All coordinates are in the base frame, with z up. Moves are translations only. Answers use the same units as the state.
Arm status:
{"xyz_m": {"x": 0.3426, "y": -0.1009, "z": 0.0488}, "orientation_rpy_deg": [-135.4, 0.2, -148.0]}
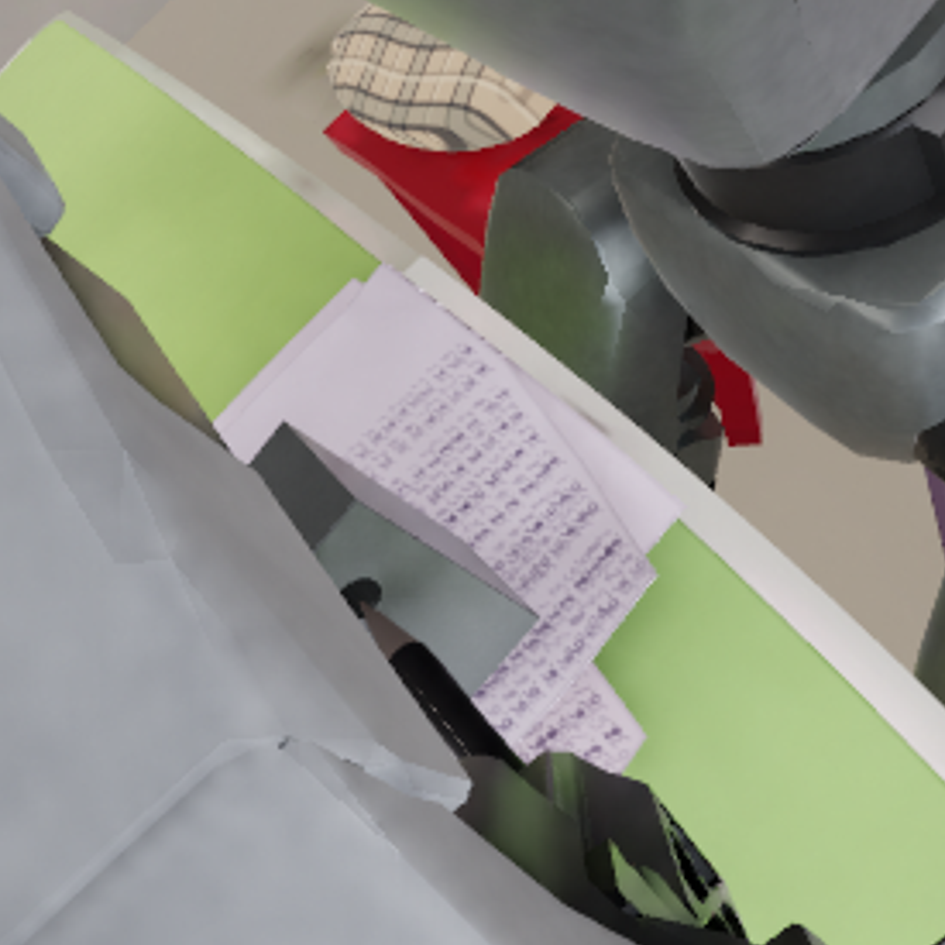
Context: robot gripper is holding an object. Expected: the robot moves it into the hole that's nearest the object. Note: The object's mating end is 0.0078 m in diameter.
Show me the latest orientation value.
[-135.4, 0.2, -148.0]

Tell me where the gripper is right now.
{"x": 0.3426, "y": -0.1009, "z": 0.0488}

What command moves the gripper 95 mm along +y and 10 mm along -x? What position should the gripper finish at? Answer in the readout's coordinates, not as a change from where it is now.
{"x": 0.3326, "y": -0.0059, "z": 0.0488}
